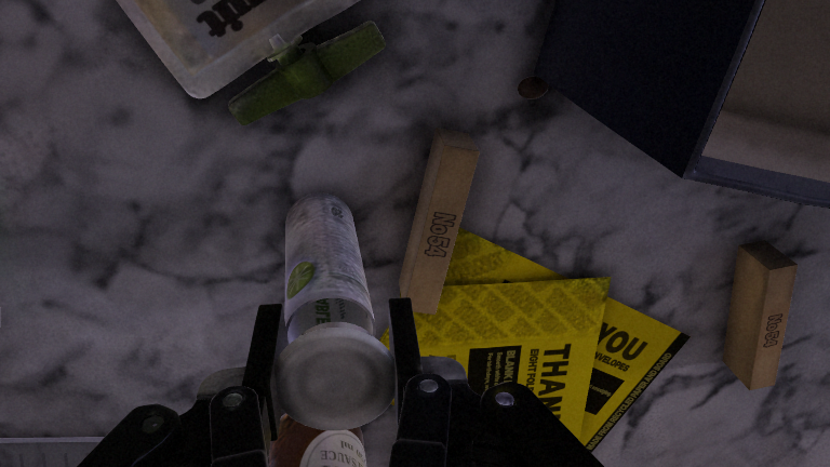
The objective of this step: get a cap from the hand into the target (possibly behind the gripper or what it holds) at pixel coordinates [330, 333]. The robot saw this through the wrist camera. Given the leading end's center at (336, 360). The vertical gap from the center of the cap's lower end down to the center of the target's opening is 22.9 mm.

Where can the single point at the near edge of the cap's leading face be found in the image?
(332, 321)
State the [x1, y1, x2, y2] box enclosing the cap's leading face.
[289, 321, 382, 396]
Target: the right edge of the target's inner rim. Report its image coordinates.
(373, 328)
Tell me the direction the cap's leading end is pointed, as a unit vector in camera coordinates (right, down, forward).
[-0.09, -0.46, 0.88]
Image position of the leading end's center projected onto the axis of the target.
(335, 379)
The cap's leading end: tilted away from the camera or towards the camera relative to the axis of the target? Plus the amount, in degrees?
0°
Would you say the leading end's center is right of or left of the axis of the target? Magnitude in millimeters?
Right, 0.9 mm
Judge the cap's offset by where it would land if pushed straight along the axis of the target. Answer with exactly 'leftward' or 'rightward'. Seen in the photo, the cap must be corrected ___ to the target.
leftward
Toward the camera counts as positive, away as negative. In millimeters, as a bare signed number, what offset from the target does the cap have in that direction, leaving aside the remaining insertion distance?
6.9
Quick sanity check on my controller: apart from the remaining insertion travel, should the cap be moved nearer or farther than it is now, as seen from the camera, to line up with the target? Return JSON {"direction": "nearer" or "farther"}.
{"direction": "farther"}
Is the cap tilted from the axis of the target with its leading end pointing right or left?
Right
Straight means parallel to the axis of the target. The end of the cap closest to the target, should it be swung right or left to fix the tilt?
It should be swung left.
